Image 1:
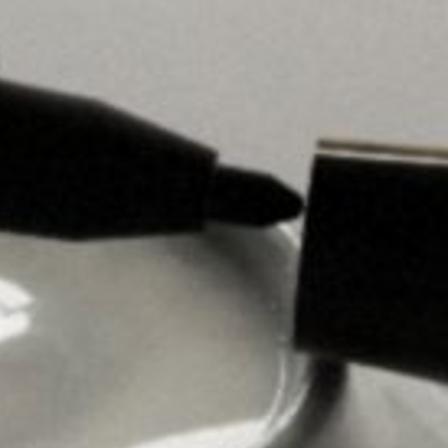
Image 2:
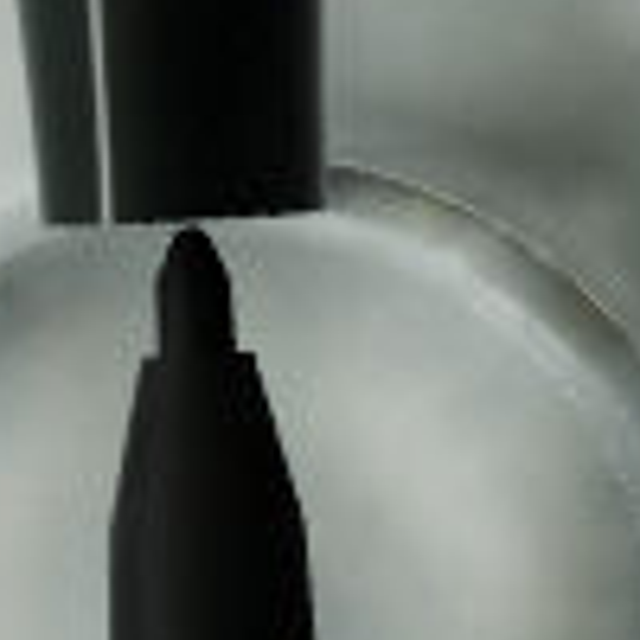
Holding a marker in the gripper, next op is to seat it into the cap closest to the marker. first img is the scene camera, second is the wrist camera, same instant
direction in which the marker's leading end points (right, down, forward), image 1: [0.99, 0.17, -0.04]
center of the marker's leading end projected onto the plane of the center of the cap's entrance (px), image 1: (309, 208)
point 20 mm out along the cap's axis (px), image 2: (203, 591)
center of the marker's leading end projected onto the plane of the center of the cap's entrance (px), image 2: (189, 219)
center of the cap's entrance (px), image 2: (184, 220)
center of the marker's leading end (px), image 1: (305, 208)
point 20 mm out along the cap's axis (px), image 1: (30, 212)
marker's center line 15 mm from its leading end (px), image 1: (97, 172)
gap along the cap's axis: 0 mm
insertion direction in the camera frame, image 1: [0.99, 0.11, -0.07]
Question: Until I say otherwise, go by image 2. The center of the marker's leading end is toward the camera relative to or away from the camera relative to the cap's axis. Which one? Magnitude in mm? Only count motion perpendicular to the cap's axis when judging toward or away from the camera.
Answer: toward, 3 mm
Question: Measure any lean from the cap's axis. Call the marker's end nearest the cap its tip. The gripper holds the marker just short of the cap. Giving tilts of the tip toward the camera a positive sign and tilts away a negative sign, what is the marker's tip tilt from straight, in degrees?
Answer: -4°
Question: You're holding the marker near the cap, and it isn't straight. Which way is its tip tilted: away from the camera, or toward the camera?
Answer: away
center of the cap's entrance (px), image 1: (306, 245)
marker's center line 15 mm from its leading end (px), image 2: (205, 511)
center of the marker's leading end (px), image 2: (189, 225)
